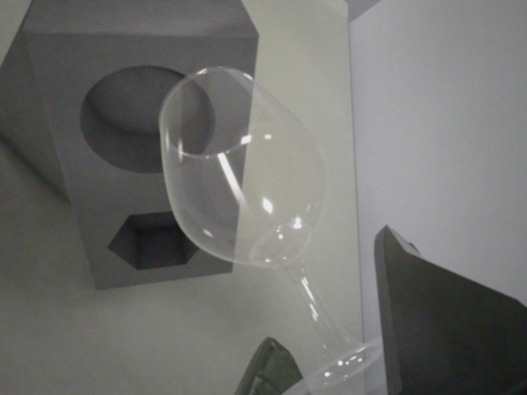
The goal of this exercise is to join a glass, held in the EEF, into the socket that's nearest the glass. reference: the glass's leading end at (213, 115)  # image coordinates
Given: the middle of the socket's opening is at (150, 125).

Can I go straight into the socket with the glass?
No. Tilt the glass's rear end 9° to the left and 3° nearer to the camera, pivoting on its leading end. Move the glass 2.63 cm to the left and 0.60 cm further from the camera. Then guide it straight in.
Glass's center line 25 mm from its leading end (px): (233, 153)
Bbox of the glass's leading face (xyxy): [158, 66, 263, 157]
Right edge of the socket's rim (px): (215, 116)
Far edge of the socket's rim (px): (162, 172)
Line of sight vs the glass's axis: 40°
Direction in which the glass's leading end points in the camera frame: [-0.40, -0.68, 0.61]
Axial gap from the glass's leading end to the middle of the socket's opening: 0.75 cm
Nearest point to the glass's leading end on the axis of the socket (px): (151, 135)
